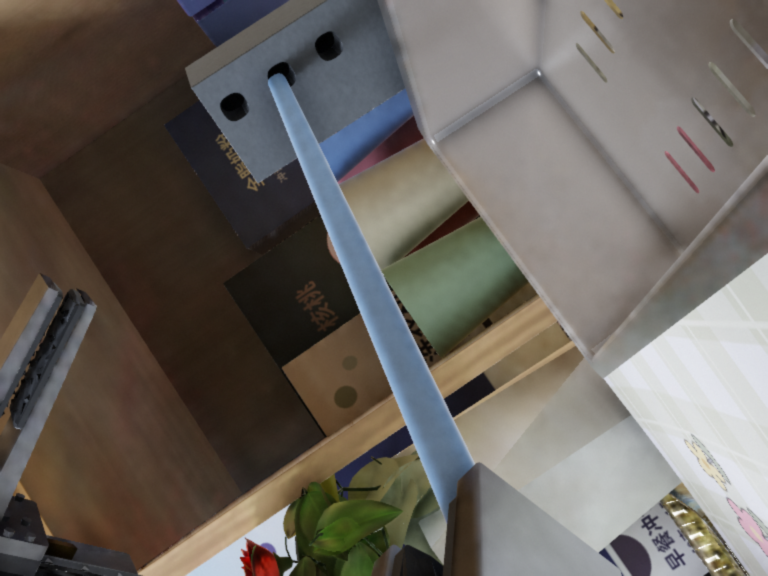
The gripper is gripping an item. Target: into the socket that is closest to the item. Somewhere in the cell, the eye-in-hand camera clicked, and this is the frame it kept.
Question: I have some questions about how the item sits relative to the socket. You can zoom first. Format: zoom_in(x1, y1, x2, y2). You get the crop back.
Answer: zoom_in(220, 30, 320, 130)
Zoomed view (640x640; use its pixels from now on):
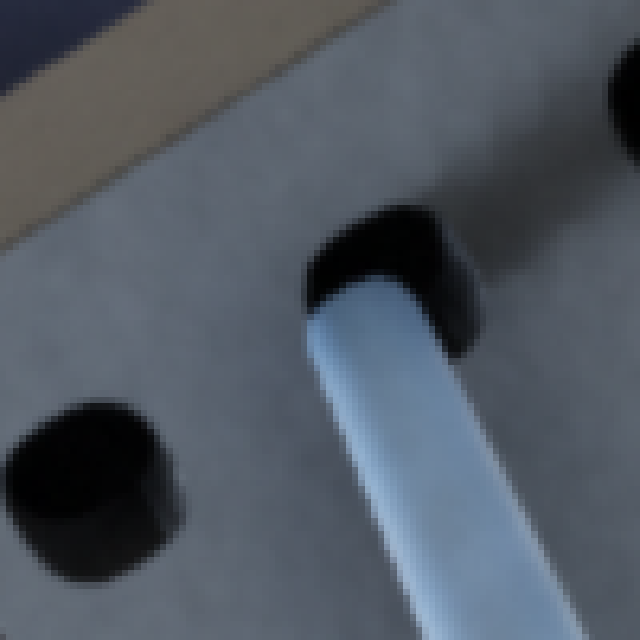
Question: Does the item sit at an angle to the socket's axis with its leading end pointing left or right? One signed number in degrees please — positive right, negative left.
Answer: -1
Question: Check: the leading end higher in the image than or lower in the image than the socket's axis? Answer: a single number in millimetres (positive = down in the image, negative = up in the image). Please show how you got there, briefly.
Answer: Leading end at [365, 327], socket at [396, 298]
Gap along the axis ≈ 1.6 mm
Pushed straight in, it lands at [359, 319]
Its miss has a component of 18.2 px down in the image
Scale that way ≈ 24.04 px/mm
Offset = 18.2 / 24.04 = 0.8 mm
Answer: 0.8
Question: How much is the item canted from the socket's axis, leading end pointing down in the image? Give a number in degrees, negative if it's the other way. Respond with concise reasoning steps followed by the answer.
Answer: Leading end at [365, 327]
20 mm back along its center line: [460, 540]
If it were straight, that would be at [450, 443]
The difference has a component of 100.2 px down in the image
At about 25.69 px/mm, that's 100.2 / 25.69 = 3.9 mm
Its back end leans asin(3.9 / 20) = 11° that way, so its leading end points up in the image
Answer: -11
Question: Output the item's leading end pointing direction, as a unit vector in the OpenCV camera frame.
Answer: [-0.28, -0.60, 0.75]
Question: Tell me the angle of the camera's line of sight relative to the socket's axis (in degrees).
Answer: 15 degrees
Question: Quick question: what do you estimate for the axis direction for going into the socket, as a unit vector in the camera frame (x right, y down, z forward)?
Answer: [-0.28, -0.44, 0.86]
